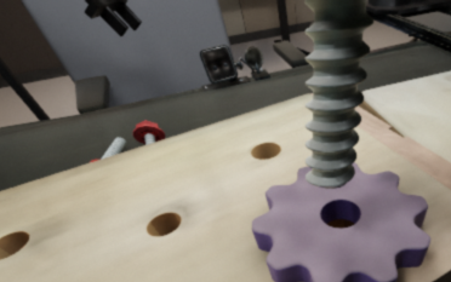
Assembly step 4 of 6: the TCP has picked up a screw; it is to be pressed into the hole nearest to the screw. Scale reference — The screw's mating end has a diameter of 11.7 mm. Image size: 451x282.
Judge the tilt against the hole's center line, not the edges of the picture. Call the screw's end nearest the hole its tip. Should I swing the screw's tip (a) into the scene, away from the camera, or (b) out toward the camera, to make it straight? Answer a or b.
a
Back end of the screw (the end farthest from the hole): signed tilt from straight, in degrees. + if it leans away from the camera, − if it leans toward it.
9°
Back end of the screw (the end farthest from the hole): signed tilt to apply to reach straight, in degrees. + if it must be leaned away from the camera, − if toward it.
-9°
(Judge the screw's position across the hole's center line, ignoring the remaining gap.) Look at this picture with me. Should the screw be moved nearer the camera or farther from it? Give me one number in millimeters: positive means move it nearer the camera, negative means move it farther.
-5.9 mm
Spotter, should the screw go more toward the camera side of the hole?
No
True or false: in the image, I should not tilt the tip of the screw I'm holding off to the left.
True
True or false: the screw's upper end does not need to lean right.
true
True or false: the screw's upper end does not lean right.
false
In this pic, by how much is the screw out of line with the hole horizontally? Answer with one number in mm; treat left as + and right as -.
+3.3 mm
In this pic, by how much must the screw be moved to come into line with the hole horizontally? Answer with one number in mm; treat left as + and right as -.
-3.3 mm
